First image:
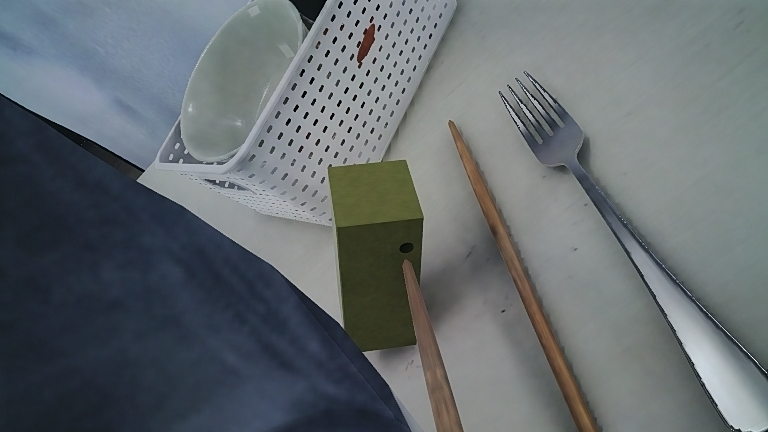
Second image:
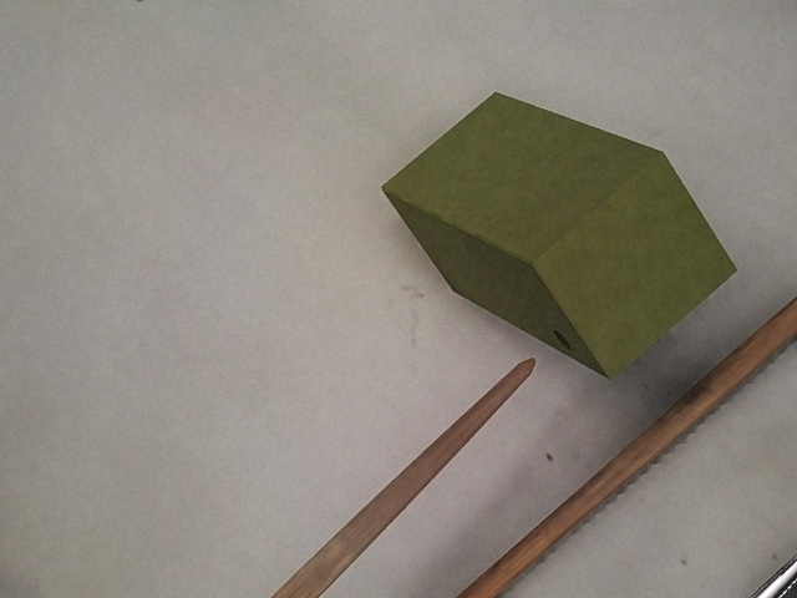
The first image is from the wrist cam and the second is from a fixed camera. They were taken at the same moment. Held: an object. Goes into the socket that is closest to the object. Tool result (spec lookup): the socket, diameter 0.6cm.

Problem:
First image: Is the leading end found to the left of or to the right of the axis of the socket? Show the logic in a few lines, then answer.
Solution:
Leading end at [405, 260], socket at [406, 247]
Gap along the axis ≈ 8.4 mm
Pushed straight in, it lands at [402, 245]
Its miss has a component of 3.9 px to the left
Scale that way ≈ 2.44 px/mm
Offset = 3.9 / 2.44 = 1.6 mm
So: Left
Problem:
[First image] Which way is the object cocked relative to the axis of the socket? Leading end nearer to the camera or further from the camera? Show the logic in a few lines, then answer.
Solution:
If it were straight, the object would be seen about 48° from end-on
It's seen about 35° from end-on
Its rear end leans 48 - 35 = 13° nearer to the camera, so its leading end points further from the camera
So: Further
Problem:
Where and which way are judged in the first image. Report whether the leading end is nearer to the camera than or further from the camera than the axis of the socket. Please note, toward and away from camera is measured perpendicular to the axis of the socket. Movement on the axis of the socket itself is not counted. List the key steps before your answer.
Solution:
The first image: leading end at [405, 260], socket at [406, 247]
The second image: leading end at [533, 359], socket at [563, 340]
Let g be the gap along the axis, d the offset away from the first image's camera, and s the offset to the right in the first image
s ≈ -1.6 mm
In the first image it looks 4.8 mm out along the axis: 0.73 g + 0.69 d = 4.8
In the second image it looks 7.7 mm out along the axis: 0.98 g + 0.19 d + 0.06 s = 7.7
Solving: g = 8.3 mm, d = -1.8 mm
So: Nearer
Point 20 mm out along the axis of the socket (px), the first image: [416, 284]
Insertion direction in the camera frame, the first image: [-0.16, -0.66, 0.73]
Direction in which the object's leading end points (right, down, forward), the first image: [-0.11, -0.50, 0.86]
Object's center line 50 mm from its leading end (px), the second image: [382, 510]
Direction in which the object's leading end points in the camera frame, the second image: [0.68, -0.64, 0.36]
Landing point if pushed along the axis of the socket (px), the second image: [561, 335]
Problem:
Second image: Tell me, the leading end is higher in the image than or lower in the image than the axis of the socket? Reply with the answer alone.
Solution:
Higher
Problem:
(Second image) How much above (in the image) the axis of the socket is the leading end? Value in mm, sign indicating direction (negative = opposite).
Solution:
1.0
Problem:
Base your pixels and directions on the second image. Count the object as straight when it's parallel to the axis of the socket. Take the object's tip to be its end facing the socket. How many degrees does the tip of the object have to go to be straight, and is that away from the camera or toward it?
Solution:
12°, toward the camera
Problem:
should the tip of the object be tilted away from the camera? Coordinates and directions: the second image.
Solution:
no
